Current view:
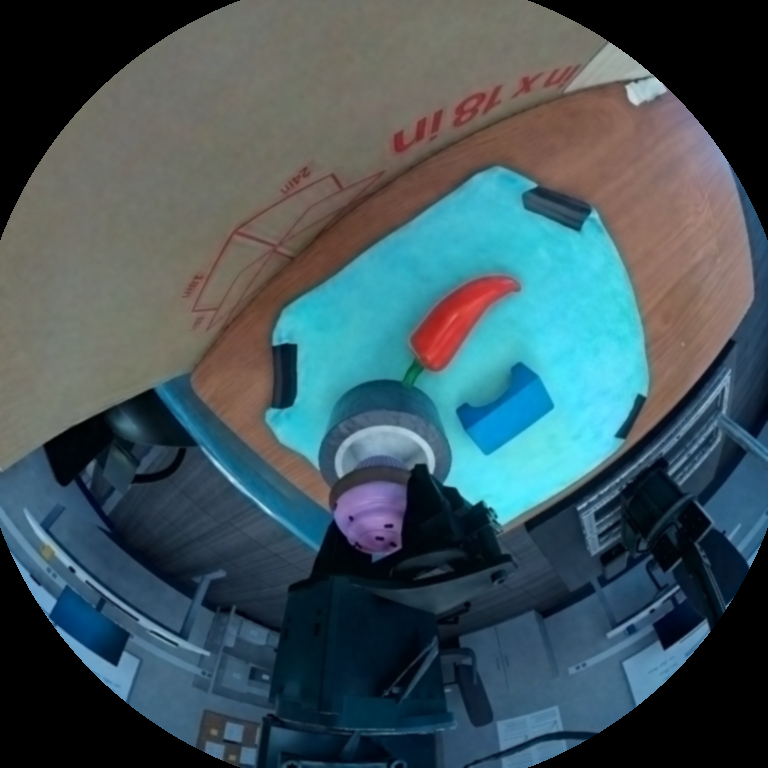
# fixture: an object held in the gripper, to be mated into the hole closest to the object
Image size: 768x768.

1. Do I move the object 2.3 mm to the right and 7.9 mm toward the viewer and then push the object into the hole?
Not yet. That move goes the wrong way. Move the object 2.3 mm to the right and 7.9 mm away from the viewer. Then guide it straight in.
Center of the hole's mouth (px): (385, 467)
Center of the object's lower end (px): (381, 475)
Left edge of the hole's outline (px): (341, 466)
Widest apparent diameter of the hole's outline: 87 px
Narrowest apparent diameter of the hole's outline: 65 px
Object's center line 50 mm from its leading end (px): (381, 550)
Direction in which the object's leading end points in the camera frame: [-0.01, -0.40, 0.92]
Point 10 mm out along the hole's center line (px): (385, 478)
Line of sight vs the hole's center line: 41.4°
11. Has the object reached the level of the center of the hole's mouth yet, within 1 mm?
No
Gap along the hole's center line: 15.4 mm
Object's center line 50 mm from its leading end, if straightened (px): (380, 551)
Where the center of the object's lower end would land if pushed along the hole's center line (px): (381, 457)
